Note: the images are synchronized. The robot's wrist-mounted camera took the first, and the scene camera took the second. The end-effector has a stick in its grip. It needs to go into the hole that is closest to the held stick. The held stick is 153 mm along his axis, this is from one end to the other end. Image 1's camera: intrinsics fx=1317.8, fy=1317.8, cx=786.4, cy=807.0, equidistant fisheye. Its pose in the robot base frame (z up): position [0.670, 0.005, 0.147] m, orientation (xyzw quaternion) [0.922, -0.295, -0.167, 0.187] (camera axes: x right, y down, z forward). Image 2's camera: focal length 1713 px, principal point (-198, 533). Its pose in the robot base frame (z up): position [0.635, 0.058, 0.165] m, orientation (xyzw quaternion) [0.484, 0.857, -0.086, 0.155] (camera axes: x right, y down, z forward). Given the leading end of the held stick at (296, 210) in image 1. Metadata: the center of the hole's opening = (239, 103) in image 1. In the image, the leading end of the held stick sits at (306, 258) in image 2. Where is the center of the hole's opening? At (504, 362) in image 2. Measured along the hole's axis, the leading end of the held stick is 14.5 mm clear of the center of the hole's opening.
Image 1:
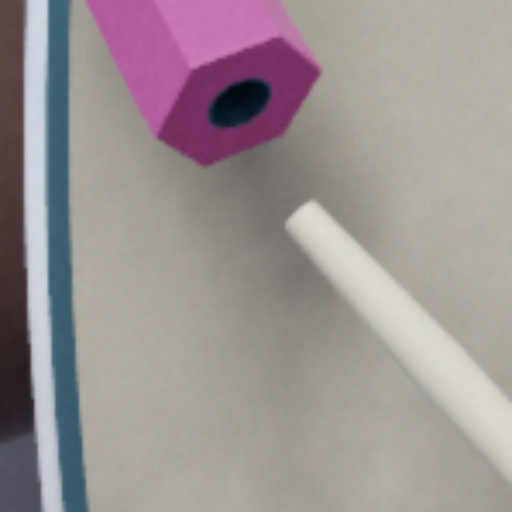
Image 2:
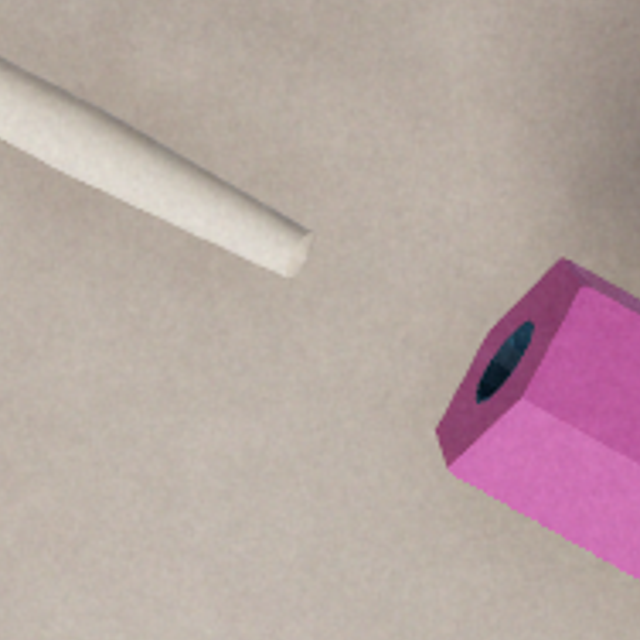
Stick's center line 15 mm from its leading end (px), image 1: (415, 341)
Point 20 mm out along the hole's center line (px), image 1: (332, 265)
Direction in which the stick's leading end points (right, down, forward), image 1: [-0.62, -0.68, -0.40]
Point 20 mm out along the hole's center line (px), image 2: (231, 208)
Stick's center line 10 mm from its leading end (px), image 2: (176, 189)
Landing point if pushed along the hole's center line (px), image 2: (506, 371)
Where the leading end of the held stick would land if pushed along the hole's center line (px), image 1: (231, 95)
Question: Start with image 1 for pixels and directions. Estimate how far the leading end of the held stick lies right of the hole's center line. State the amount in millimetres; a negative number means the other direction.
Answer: -0.3
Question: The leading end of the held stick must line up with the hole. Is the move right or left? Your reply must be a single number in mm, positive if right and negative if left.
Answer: 0.3
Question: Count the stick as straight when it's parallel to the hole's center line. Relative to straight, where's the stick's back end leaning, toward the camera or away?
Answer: It's leaning away from the camera.
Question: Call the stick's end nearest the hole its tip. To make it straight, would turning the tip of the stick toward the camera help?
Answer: No
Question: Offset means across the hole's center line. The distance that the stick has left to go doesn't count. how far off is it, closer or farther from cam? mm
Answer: closer, 1.6 mm
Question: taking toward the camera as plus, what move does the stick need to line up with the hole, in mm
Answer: -1.6 mm
